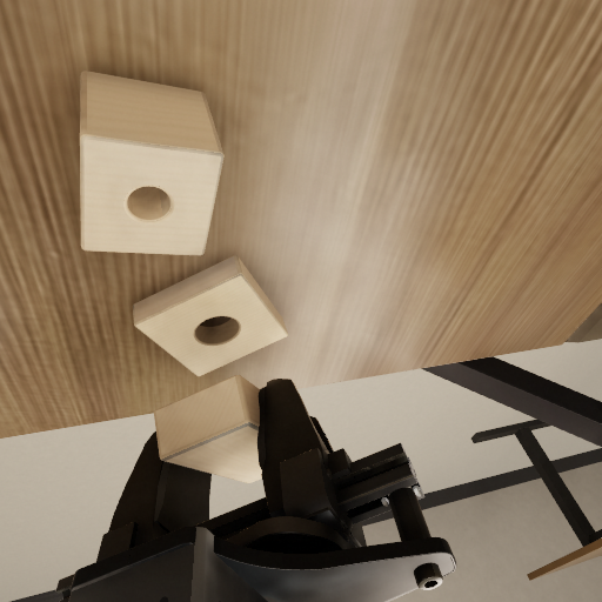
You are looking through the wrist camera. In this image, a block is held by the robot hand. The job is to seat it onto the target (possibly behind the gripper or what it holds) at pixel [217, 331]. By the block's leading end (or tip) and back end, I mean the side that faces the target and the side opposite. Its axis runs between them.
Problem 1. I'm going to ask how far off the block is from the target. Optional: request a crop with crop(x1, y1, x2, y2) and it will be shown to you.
crop(30, 210, 370, 550)
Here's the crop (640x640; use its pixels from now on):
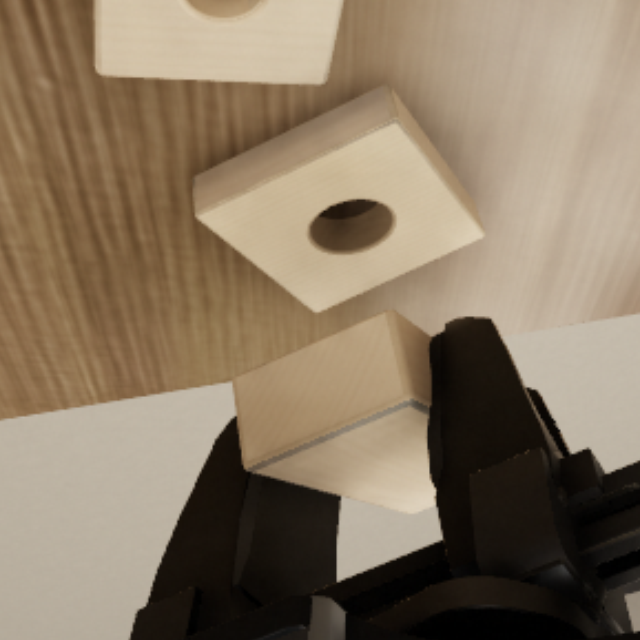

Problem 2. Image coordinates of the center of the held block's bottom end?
[391, 385]

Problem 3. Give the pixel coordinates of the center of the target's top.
[352, 227]

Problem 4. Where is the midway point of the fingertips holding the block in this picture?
[381, 395]

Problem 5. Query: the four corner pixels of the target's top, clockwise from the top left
[190, 216], [398, 116], [488, 236], [315, 316]

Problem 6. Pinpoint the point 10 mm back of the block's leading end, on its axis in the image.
[404, 436]

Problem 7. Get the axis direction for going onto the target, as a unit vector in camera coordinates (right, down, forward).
[-0.28, -0.74, 0.62]

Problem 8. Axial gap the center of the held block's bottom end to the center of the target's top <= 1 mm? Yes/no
no

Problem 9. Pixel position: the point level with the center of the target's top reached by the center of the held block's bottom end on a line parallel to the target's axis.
[359, 241]

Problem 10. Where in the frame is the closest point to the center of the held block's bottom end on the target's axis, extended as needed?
[384, 373]

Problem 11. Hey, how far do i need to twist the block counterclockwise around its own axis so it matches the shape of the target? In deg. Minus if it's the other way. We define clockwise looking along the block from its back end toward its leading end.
-1

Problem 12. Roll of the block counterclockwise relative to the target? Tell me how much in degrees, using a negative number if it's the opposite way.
1

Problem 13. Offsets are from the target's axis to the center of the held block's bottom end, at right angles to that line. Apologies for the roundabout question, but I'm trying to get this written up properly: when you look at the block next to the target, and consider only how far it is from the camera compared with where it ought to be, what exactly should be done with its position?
Move it closer to the camera

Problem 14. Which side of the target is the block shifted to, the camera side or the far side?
The far side, 5 mm.

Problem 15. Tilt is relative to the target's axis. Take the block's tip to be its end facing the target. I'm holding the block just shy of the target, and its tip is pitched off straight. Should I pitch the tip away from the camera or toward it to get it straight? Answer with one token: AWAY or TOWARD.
AWAY

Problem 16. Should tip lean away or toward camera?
away

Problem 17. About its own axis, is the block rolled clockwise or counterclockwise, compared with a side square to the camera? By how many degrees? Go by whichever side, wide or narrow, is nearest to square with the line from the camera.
21 degrees counterclockwise
